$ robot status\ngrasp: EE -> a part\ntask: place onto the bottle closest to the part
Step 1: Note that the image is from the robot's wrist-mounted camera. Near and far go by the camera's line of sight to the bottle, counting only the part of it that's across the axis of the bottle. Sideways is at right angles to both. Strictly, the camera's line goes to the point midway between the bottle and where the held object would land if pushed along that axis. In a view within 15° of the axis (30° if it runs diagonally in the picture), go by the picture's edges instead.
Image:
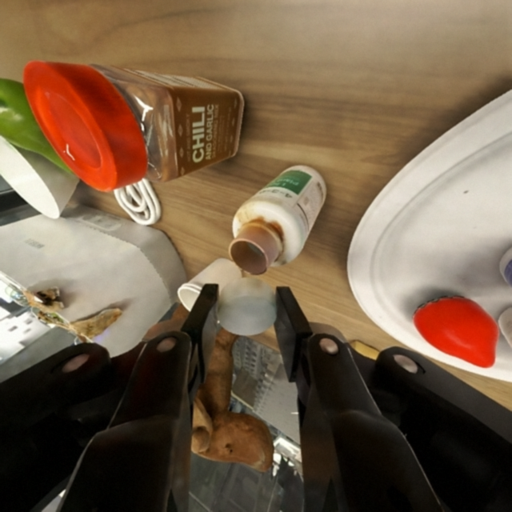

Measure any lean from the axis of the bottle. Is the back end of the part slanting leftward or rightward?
It slants rightward.
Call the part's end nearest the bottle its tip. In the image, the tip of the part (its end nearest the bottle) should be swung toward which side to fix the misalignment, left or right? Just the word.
right
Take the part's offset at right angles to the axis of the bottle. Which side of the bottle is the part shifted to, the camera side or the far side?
The far side, 11.5 mm.
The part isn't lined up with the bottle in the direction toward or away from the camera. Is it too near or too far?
Too far
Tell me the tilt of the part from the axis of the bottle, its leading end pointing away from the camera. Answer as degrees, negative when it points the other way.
19
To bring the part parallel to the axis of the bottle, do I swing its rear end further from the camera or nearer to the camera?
Further
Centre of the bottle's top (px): (247, 258)
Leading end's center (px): (247, 298)
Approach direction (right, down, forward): [0.43, -0.58, 0.69]
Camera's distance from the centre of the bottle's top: 9.1 cm
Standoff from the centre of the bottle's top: 1.15 cm
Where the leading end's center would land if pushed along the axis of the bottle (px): (257, 282)
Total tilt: 29°
